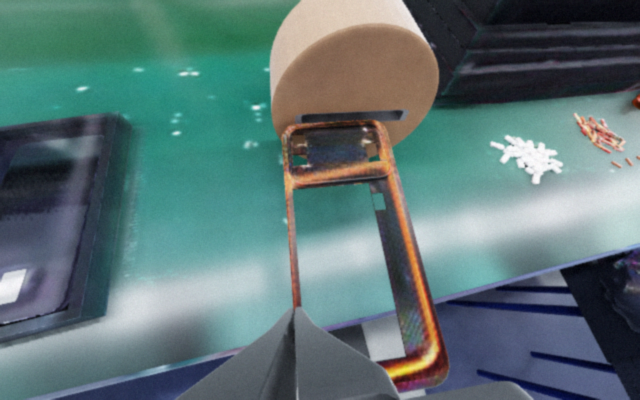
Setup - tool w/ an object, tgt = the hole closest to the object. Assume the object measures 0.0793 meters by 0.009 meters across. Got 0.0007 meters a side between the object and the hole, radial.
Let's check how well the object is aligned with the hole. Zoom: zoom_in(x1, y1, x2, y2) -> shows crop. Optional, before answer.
zoom_in(150, 50, 500, 400)
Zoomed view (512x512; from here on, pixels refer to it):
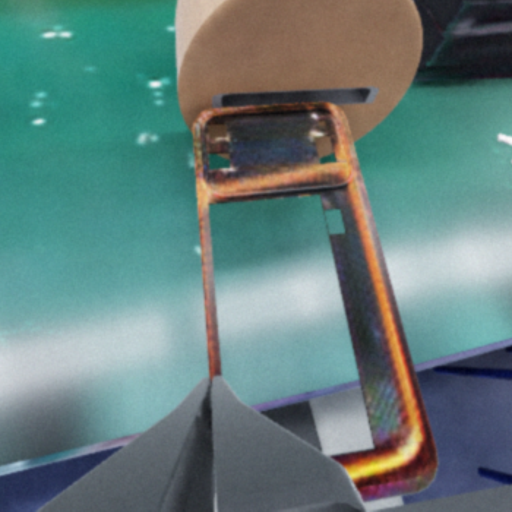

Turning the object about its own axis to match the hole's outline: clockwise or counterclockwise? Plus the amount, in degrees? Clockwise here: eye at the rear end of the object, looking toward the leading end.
1 degree clockwise

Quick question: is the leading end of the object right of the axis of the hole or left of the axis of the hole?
Left

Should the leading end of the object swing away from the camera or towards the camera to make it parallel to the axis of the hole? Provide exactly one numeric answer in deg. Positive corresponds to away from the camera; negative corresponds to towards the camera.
+5

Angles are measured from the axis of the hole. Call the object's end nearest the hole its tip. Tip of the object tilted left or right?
Right

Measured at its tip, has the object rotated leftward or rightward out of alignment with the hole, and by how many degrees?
Rightward, 2°

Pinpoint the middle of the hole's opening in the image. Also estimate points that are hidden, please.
(296, 98)

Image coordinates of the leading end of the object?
(267, 109)

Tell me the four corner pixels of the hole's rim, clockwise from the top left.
(221, 94), (372, 87), (364, 102), (221, 109)

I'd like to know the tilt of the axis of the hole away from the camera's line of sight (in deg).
46

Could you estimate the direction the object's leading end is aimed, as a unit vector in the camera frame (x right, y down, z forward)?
[-0.12, -0.93, 0.34]

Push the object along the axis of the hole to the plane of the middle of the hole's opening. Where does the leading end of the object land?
(266, 103)
